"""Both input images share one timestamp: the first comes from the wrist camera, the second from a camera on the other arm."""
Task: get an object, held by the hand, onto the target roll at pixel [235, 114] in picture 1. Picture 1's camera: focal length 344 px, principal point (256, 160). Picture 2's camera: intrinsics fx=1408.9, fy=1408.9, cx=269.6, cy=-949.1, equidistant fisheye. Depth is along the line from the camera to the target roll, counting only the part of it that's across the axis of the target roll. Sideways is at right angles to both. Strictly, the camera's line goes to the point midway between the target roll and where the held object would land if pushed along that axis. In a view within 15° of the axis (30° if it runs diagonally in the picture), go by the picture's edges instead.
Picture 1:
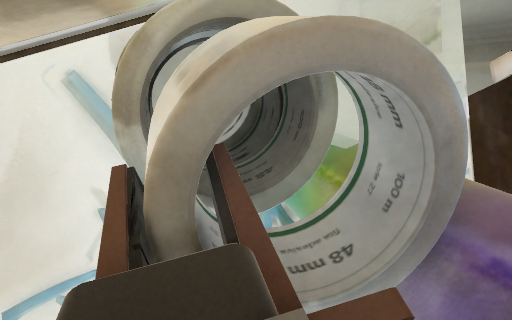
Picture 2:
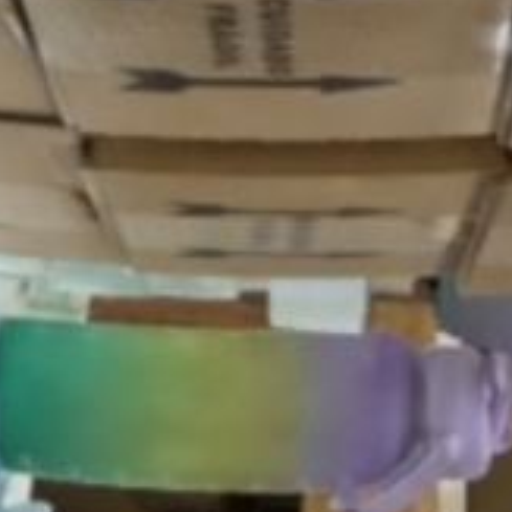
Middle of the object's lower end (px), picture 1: (276, 149)
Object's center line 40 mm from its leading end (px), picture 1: (315, 192)
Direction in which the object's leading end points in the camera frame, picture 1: [-0.25, -0.37, 0.89]
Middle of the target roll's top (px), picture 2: (241, 208)
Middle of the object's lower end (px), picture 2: (284, 239)
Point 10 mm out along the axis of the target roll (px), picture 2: (260, 209)
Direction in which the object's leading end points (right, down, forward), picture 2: [-0.99, 0.00, 0.16]
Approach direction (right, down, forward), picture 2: [-1.00, 0.01, 0.05]
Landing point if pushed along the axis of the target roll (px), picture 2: (240, 237)
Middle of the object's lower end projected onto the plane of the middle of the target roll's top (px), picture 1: (262, 138)
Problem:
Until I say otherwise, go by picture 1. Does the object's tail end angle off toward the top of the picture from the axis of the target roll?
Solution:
No
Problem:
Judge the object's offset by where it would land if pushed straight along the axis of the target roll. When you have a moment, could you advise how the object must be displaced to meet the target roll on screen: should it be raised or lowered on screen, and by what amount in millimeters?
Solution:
Raised, 12.1 mm
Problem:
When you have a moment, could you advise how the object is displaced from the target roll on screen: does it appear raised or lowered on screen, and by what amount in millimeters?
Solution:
Lowered, 12.1 mm
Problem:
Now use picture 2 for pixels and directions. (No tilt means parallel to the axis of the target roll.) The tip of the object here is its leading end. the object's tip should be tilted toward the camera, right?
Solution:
yes
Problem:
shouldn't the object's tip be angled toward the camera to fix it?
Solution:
yes
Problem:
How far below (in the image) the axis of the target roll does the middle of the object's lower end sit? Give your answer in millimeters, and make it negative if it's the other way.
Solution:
17.5
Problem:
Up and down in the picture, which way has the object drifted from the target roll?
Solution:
Down
